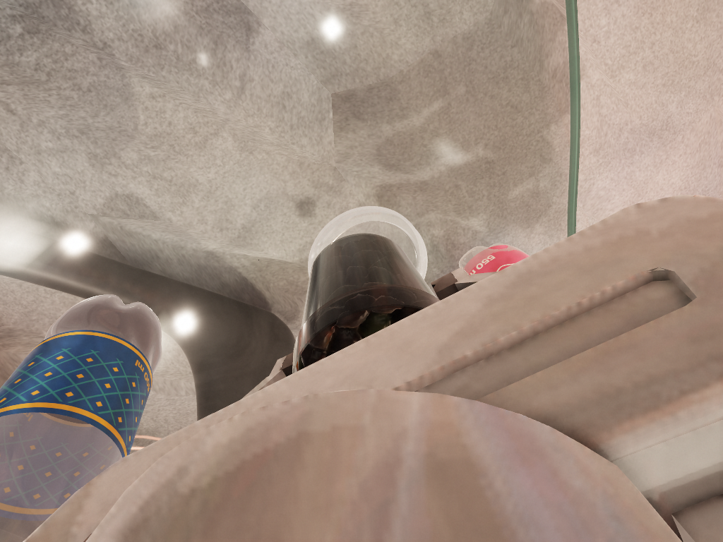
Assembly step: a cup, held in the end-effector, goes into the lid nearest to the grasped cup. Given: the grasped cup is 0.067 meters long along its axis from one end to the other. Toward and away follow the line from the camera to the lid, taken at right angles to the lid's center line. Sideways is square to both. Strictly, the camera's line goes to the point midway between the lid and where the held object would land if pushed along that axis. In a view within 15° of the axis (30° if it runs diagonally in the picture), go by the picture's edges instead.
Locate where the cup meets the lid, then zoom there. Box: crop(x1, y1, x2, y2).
crop(200, 90, 480, 370)
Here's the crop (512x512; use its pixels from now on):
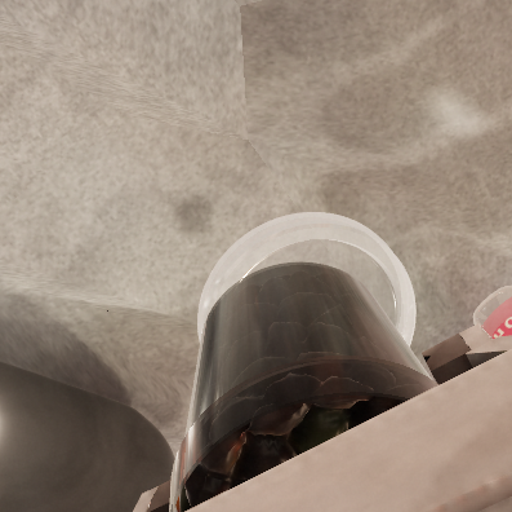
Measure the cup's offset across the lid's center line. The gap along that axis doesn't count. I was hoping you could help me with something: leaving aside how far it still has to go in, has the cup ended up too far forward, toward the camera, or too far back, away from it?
forward
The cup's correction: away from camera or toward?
Away from the camera.
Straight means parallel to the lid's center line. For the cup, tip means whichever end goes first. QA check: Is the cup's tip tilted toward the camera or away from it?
The tip is tilted 3.4° toward the camera.
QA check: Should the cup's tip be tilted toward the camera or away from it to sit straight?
The tip should be tilted 3.4° away from the camera.
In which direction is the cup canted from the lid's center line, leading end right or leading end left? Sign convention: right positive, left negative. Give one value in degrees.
9.3
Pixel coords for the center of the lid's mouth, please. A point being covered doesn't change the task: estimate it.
(314, 331)
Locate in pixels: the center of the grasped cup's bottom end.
(293, 342)
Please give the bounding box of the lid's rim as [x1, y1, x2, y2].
[219, 239, 402, 413]
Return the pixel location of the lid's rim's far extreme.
(354, 399)
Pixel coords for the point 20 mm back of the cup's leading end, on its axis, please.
(303, 385)
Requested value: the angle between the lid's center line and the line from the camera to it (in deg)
29.2
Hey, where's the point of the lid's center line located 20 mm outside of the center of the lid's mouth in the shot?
(332, 359)
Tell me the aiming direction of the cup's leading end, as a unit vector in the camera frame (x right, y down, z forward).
[-0.13, -0.53, 0.84]
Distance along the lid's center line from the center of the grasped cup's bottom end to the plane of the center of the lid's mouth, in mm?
24.1 mm
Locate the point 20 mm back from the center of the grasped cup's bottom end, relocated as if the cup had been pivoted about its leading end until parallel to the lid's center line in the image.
(312, 375)
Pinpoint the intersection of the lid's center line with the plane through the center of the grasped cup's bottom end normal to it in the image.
(336, 366)
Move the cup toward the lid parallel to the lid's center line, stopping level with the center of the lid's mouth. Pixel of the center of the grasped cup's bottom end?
(274, 308)
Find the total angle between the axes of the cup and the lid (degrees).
9.9
